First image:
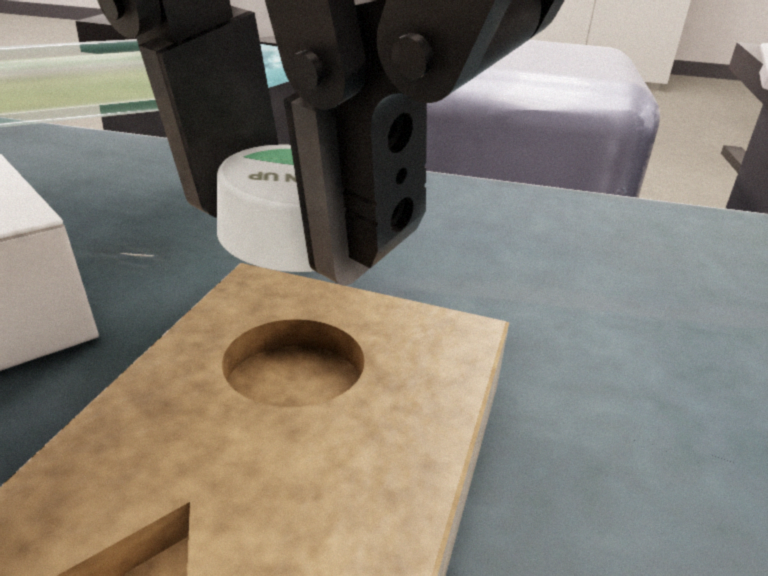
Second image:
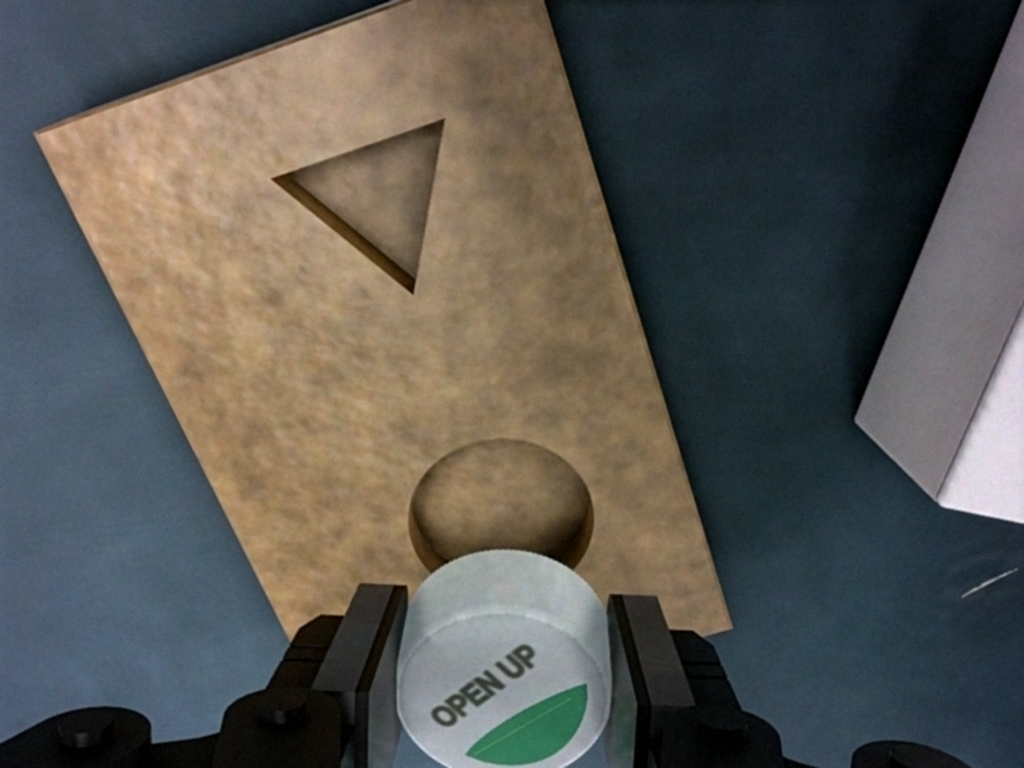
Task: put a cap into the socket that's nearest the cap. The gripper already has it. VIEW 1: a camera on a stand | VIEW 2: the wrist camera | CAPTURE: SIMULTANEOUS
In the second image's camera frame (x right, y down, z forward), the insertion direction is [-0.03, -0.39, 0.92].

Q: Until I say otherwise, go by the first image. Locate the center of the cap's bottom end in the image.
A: (292, 233)

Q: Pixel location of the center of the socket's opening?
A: (294, 359)

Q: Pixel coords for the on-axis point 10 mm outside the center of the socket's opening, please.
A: (293, 324)

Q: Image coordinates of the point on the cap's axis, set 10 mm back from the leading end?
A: (295, 189)

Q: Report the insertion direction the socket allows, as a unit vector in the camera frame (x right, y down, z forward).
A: [-0.06, 0.85, 0.52]

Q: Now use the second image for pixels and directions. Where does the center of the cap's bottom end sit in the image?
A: (506, 636)

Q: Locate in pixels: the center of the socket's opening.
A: (501, 522)

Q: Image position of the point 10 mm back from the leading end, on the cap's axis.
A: (503, 681)

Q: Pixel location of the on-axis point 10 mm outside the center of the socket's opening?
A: (502, 552)

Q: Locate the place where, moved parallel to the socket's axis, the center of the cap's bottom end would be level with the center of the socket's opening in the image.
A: (502, 524)

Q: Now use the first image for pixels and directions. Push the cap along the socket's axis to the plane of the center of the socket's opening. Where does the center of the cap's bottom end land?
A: (295, 357)

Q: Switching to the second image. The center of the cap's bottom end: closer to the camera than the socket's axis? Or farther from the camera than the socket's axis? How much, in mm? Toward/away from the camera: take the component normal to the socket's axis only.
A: farther, 0.6 mm

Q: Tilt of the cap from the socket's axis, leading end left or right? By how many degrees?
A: right, 4°

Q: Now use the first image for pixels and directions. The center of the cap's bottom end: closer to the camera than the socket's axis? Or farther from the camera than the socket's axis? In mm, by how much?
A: farther, 0.6 mm

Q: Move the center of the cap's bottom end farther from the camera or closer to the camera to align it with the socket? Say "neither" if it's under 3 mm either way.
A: neither
